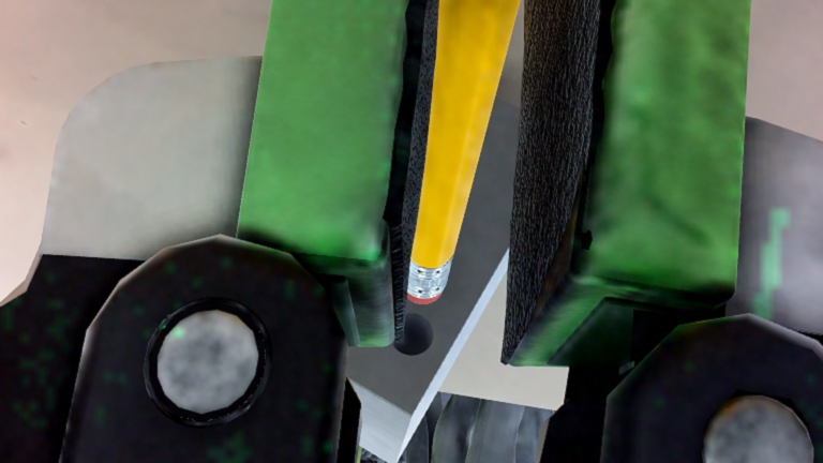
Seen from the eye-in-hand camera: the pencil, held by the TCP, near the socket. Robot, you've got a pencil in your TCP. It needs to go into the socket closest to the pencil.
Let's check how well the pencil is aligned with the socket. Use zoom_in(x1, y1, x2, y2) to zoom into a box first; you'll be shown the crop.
zoom_in(280, 160, 530, 410)
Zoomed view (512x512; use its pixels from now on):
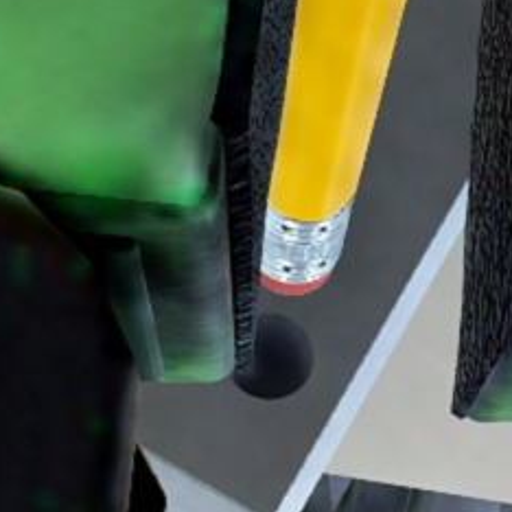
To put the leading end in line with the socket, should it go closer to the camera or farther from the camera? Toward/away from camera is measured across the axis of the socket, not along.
farther
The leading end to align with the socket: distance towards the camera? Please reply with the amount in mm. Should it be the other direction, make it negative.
-2.0
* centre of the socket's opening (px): (269, 356)
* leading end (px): (291, 259)
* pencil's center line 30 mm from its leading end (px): (324, 92)
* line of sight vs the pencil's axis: 21°
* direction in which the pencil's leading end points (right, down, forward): [-0.06, 0.41, 0.91]
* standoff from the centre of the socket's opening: 30.9 mm
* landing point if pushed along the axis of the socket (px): (262, 375)
